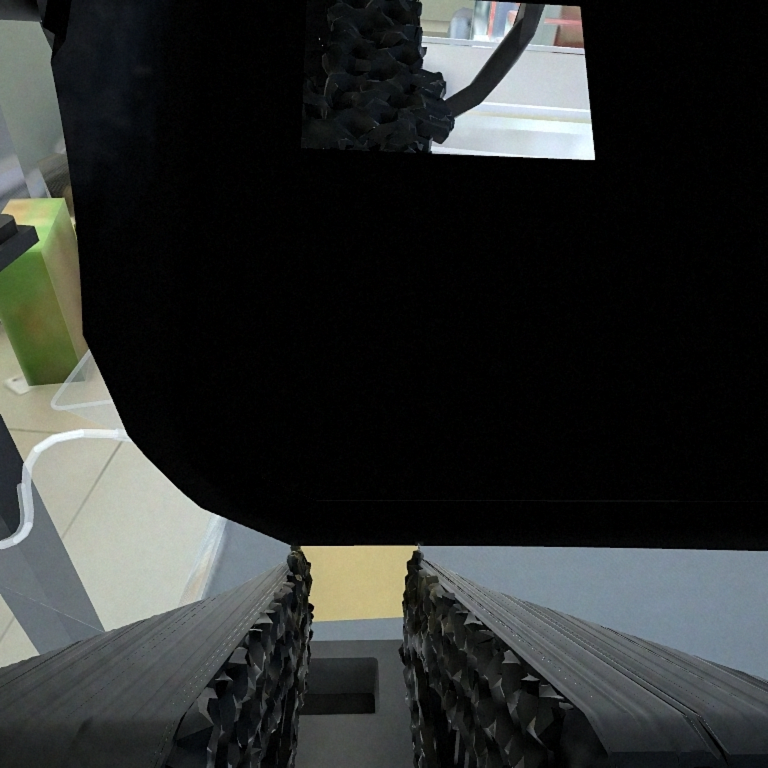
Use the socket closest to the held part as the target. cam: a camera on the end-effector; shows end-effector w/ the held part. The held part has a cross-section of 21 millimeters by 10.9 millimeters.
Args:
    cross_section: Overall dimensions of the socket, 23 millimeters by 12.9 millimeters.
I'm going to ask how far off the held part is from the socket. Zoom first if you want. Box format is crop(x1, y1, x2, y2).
crop(130, 458, 440, 768)
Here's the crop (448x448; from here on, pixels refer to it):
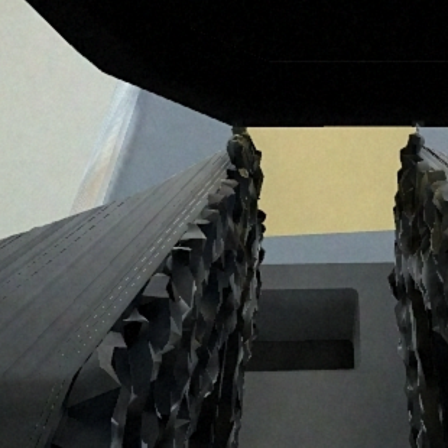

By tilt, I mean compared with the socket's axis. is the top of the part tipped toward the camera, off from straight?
no

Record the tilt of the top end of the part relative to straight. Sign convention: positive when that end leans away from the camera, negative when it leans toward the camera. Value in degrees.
7°

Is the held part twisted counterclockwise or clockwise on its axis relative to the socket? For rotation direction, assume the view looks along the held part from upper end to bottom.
counterclockwise

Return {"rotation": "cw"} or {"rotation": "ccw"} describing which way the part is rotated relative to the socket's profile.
{"rotation": "ccw"}

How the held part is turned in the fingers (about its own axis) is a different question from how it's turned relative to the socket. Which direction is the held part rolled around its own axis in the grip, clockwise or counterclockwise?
counterclockwise

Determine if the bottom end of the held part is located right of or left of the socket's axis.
right

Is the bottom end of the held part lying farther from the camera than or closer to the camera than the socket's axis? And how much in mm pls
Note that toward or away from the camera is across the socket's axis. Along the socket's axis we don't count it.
farther, 1 mm

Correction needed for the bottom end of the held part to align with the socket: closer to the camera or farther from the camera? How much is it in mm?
closer, 1 mm

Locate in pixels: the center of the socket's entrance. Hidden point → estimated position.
(289, 328)

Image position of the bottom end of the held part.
(325, 202)

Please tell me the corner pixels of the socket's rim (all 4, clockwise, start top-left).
(221, 290), (358, 287), (361, 369), (214, 372)

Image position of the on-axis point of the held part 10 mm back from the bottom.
(327, 152)

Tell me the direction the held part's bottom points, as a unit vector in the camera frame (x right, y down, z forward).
[-0.05, 0.86, 0.51]

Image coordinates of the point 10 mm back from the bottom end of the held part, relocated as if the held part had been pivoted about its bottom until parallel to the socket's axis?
(327, 159)

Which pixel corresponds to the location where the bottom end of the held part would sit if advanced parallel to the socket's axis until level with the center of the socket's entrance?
(321, 319)
